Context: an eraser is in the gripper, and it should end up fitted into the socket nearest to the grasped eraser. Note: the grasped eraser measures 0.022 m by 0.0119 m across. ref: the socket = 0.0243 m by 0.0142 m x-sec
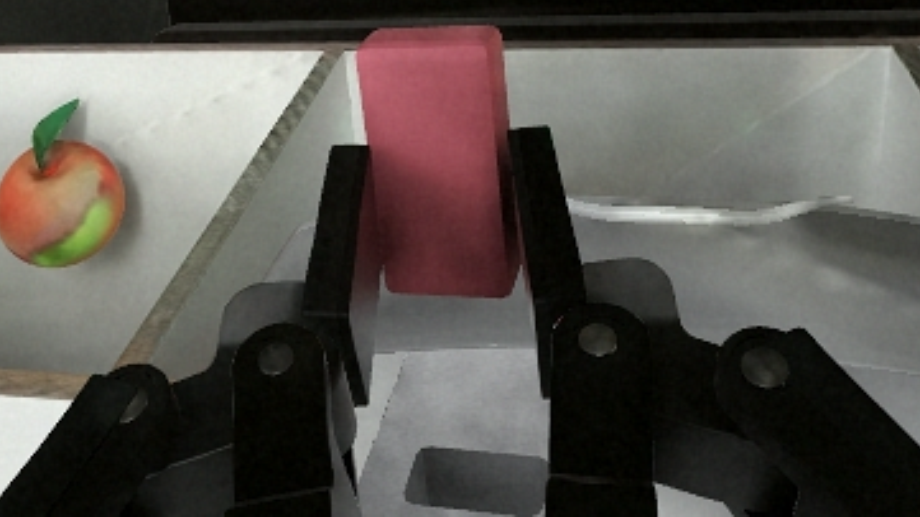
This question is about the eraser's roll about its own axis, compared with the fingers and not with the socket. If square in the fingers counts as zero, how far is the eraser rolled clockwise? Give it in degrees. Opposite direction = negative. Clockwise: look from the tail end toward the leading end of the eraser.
+12
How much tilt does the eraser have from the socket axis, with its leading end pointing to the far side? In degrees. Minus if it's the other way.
-4
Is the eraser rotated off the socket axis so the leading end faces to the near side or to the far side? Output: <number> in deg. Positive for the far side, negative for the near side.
-4
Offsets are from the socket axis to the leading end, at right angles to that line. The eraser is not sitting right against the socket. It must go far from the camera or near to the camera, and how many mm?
Near to the camera, by 7 mm.
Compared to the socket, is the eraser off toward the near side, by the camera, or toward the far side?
Toward the far side, 7 mm.
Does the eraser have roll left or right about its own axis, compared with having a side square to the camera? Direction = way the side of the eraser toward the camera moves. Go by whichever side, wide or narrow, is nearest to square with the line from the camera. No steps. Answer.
left
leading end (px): [454, 282]
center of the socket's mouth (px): [477, 480]
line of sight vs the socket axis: 47 degrees
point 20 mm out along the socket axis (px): [467, 387]
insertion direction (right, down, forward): [0.11, 0.93, 0.36]
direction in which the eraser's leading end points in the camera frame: [0.12, 0.95, 0.29]
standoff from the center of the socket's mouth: 36 mm
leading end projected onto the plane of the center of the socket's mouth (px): [472, 453]
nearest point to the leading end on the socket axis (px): [458, 305]
